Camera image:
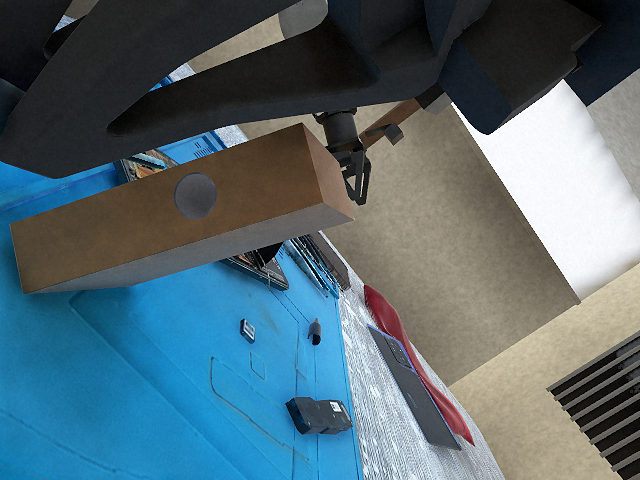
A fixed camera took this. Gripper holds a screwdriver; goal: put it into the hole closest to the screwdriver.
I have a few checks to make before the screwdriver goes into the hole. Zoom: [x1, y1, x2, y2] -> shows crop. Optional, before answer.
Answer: [130, 120, 270, 260]
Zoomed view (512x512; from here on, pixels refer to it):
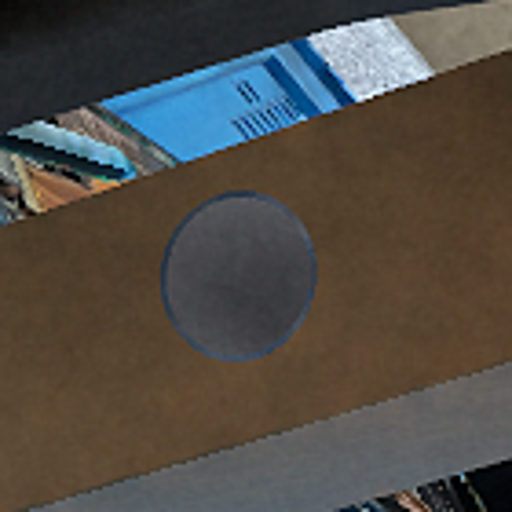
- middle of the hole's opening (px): [237, 276]
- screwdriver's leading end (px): [133, 172]
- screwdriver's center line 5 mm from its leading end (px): [91, 158]
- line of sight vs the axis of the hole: 29°
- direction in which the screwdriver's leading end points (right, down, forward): [0.23, 0.03, 0.97]
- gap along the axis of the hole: 15 mm
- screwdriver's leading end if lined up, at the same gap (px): [126, 244]
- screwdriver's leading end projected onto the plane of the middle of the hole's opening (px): [243, 212]
